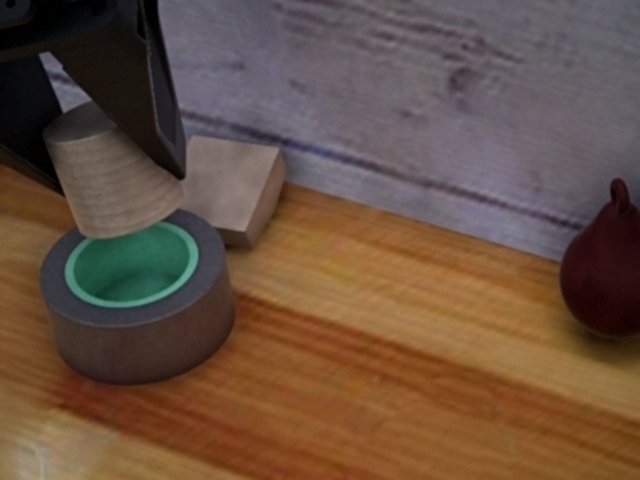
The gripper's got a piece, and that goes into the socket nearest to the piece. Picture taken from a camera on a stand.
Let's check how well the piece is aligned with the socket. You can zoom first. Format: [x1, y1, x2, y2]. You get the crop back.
[50, 40, 360, 350]
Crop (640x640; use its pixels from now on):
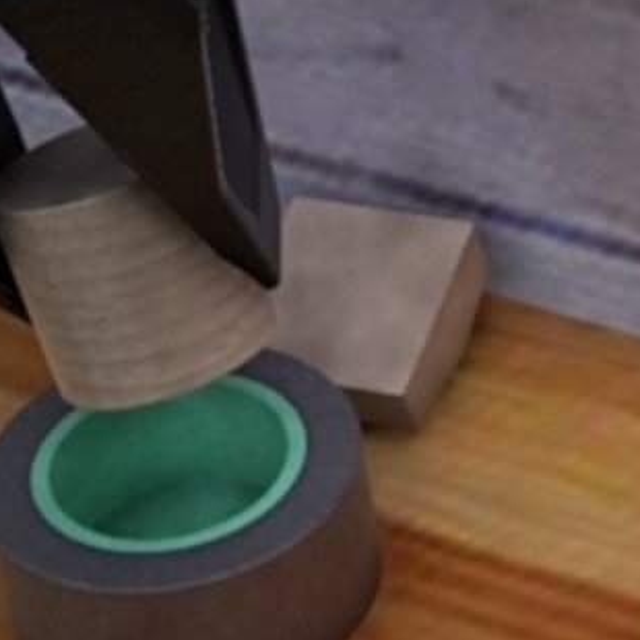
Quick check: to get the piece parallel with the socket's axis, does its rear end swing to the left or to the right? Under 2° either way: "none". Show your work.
Lower end at (171, 354)
20 mm back along its center line: (119, 219)
If it were straight, that would be at (145, 233)
The difference has a component of 21.7 px to the left
At about 7.8 px/mm, that's 21.7 / 7.8 = 2.8 mm
Its rear end leans asin(2.8 / 20) = 8° that way, so its lower end points to the right
Final answer: right
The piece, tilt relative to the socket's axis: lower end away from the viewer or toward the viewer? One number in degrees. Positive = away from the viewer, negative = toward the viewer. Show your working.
If it were straight, the piece would be seen about 53° from end-on
It's seen about 69° from end-on
Its rear end leans 69 - 53 = 16° away from the viewer, so its lower end points toward the viewer
Final answer: -16
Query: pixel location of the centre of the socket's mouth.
(168, 459)
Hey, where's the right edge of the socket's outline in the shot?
(287, 433)
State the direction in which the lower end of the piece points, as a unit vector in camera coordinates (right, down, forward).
[0.30, 0.87, 0.40]
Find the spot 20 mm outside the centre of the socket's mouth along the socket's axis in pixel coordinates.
(142, 343)
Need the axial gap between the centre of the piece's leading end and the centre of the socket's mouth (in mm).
17.8 mm
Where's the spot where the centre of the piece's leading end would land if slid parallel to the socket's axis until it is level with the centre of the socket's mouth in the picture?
(194, 457)
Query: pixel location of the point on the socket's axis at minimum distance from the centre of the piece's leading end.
(145, 356)
